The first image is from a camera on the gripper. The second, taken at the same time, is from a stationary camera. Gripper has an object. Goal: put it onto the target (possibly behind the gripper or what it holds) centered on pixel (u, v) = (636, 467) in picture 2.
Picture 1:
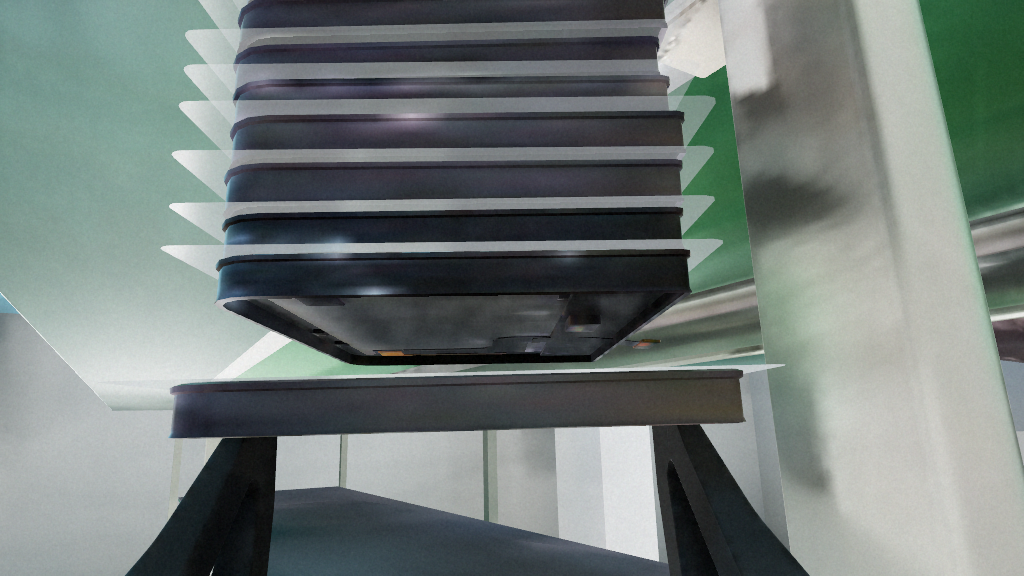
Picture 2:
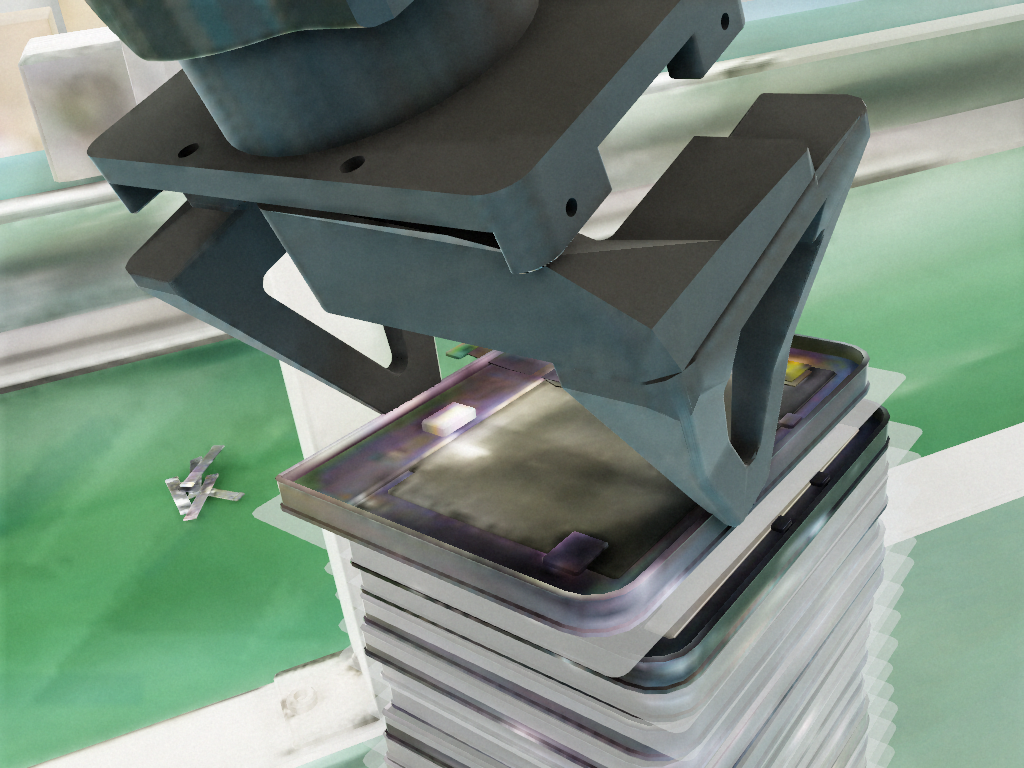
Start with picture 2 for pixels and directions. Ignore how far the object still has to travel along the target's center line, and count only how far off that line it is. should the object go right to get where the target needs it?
yes

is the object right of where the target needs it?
no

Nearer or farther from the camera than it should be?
nearer

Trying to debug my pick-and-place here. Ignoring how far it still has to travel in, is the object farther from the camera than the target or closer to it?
Closer
